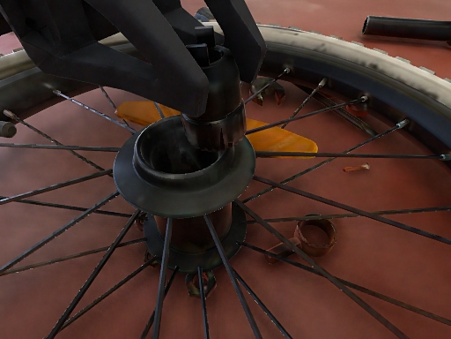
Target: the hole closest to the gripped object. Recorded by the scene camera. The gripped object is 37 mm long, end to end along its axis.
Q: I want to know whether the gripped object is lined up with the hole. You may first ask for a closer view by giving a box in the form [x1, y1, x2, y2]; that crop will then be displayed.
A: [90, 0, 340, 250]
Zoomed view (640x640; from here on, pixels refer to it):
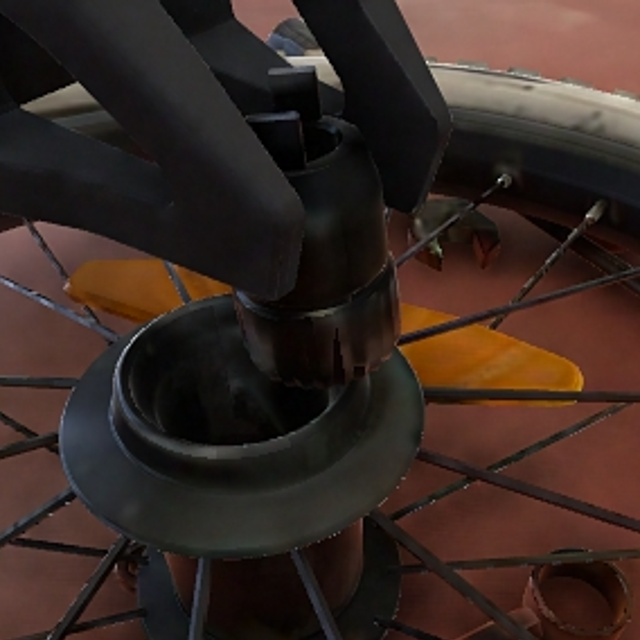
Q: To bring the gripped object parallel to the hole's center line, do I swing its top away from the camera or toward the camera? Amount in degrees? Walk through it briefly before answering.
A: Lower end at (325, 343)
30 mm back along its center line: (292, 150)
If it were straight, that would be at (319, 150)
The difference has a component of 2.5 px away from the camera
At about 3.77 px/mm, that's 2.5 / 3.77 = 0.7 mm
Its top leans asin(0.7 / 30) = 1° that way, so its lower end points toward the camera
Answer: Toward, 1°
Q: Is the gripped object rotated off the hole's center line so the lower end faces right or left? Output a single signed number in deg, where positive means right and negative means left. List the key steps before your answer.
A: Lower end at (325, 343)
30 mm back along its center line: (292, 150)
If it were straight, that would be at (319, 150)
The difference has a component of 26.5 px left
At about 8.23 px/mm, that's 26.5 / 8.23 = 3.2 mm
Its top leans asin(3.2 / 30) = 6° that way, so its lower end points right
Answer: 6
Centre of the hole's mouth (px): (238, 361)
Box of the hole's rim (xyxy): [126, 295, 348, 443]
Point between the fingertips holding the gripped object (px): (366, 213)
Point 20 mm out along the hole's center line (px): (221, 248)
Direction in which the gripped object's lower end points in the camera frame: [0.11, 0.68, 0.72]
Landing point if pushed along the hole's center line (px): (325, 357)
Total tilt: 6°
